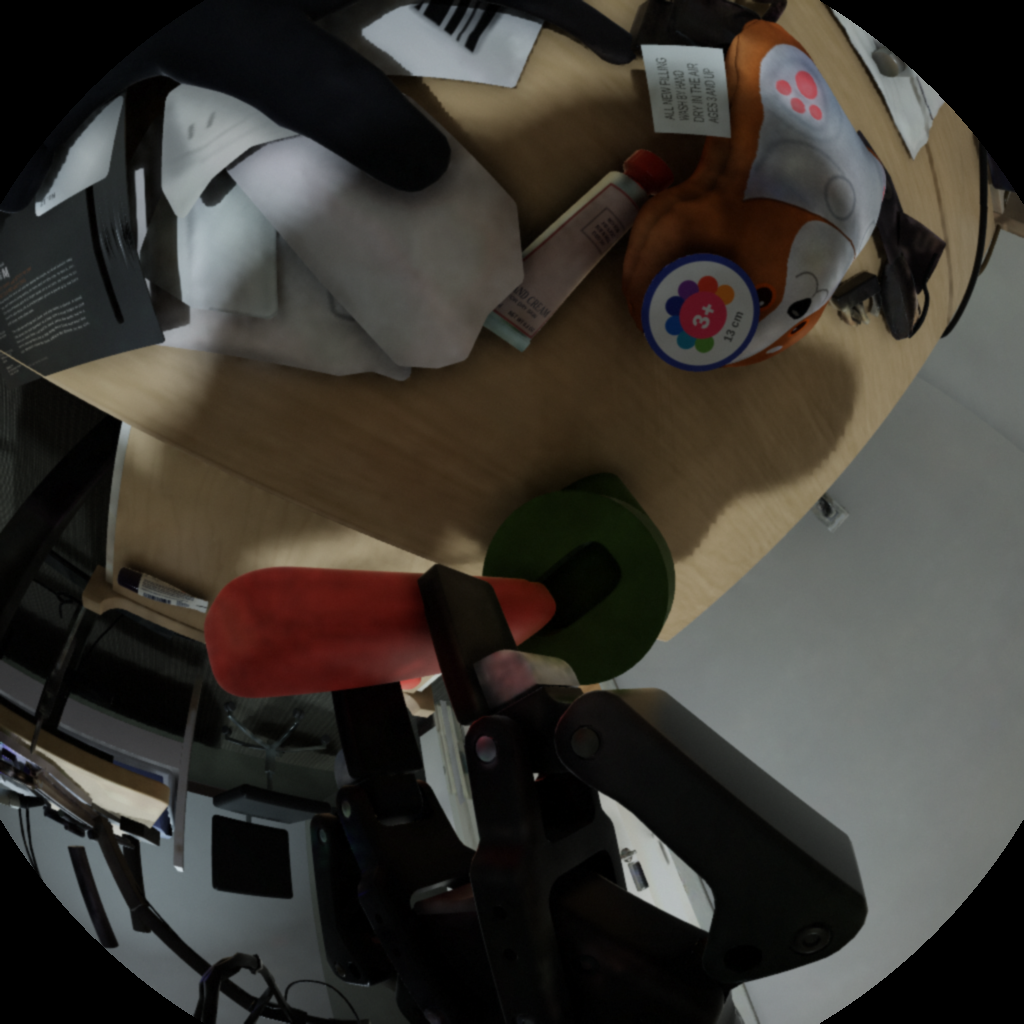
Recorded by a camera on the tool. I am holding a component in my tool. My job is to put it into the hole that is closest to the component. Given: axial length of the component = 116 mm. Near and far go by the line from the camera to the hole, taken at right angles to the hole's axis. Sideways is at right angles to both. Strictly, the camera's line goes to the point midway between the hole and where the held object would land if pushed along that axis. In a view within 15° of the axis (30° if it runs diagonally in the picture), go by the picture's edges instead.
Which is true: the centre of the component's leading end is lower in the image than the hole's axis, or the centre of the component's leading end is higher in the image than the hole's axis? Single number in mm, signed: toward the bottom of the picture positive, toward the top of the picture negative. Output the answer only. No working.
2.6
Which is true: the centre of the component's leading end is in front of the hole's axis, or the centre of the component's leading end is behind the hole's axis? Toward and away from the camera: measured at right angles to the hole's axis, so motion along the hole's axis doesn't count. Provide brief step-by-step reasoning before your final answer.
Leading end at [512, 622], hole at [567, 591]
Gap along the axis ≈ 6.1 mm
Pushed straight in, it lands at [519, 619]
Its miss has a component of 55.2 px away from the viewer
Scale that way ≈ 2.27 px/mm
Offset = 55.2 / 2.27 = 24.3 mm
Answer: behind
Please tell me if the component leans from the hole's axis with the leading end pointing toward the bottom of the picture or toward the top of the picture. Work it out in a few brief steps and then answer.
Leading end at [512, 622]
50 mm back along its center line: [431, 630]
If it were straight, that would be at [433, 656]
The difference has a component of 24.9 px toward the top of the picture
At about 3.36 px/mm, that's 24.9 / 3.36 = 7.4 mm
Its tail end leans asin(7.4 / 50) = 9° that way, so its leading end points toward the bottom of the picture
Answer: down
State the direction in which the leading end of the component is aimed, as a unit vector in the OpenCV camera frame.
[0.48, 0.18, 0.86]
